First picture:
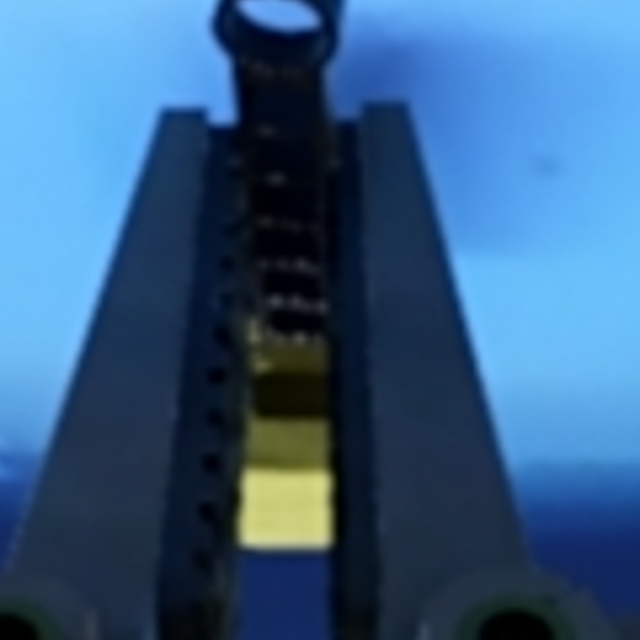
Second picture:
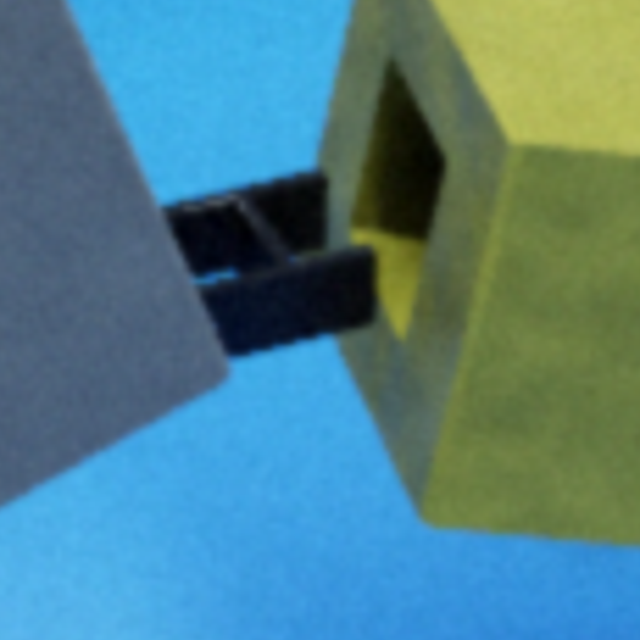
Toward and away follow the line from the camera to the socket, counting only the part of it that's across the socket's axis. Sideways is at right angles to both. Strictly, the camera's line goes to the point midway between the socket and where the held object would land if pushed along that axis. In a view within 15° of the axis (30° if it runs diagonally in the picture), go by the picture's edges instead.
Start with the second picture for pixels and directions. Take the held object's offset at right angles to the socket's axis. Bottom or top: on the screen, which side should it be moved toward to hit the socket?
top
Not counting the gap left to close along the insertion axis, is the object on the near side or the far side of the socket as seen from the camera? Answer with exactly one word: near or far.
near
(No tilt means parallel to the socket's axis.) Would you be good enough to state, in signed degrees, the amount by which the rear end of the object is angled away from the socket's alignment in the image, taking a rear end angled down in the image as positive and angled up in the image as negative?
+18°
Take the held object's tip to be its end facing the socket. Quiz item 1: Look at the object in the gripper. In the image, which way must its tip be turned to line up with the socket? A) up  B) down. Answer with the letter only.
B
